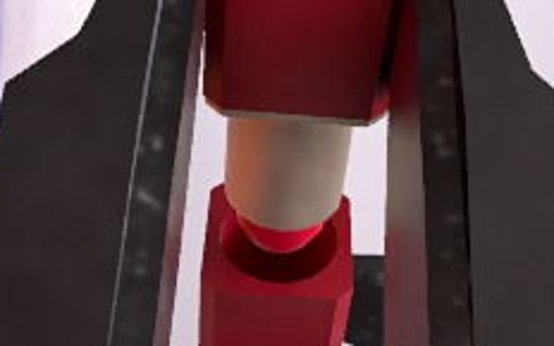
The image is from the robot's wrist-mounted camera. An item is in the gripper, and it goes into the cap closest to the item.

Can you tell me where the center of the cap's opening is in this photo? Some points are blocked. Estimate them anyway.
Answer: [278, 236]
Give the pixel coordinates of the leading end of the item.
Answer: [278, 235]
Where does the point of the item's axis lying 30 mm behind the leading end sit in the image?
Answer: [297, 62]
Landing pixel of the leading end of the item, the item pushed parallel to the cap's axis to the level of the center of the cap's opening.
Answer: [277, 246]
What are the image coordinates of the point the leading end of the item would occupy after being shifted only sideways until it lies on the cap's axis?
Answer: [279, 225]
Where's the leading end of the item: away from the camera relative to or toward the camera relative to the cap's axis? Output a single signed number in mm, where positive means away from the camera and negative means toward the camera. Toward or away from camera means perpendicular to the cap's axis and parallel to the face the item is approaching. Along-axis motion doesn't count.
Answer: -1.9
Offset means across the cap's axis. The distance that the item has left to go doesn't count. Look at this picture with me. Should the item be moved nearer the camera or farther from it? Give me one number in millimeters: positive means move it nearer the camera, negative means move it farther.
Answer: -1.9 mm
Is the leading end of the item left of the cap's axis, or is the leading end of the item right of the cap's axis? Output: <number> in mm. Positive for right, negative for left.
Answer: -0.1
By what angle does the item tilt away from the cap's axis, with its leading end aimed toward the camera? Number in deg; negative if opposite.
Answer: +1
